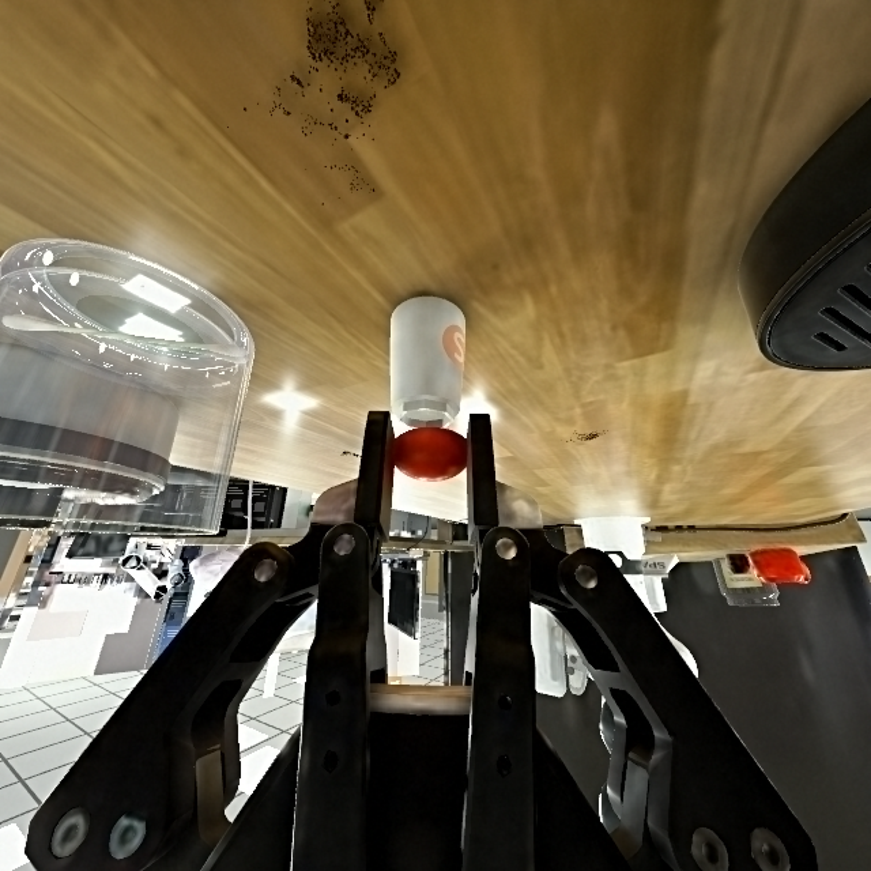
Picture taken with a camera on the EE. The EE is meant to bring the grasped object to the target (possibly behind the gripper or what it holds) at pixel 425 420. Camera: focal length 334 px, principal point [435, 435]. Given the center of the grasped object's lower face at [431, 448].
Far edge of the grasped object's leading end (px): [430, 467]
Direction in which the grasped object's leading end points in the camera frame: [0.01, -0.83, 0.56]
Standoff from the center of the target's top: 15.1 mm
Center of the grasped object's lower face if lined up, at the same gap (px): [424, 455]
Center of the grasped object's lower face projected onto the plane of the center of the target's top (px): [431, 411]
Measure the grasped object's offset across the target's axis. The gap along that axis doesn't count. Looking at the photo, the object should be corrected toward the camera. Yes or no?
No
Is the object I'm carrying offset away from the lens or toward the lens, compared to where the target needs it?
It's offset toward the lens.
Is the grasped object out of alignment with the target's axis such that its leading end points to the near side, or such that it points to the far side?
Far side
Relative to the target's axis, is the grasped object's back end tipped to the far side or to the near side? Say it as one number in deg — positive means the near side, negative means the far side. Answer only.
+14
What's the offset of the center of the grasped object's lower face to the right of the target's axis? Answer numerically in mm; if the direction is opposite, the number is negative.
+2.5
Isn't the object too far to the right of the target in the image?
Yes
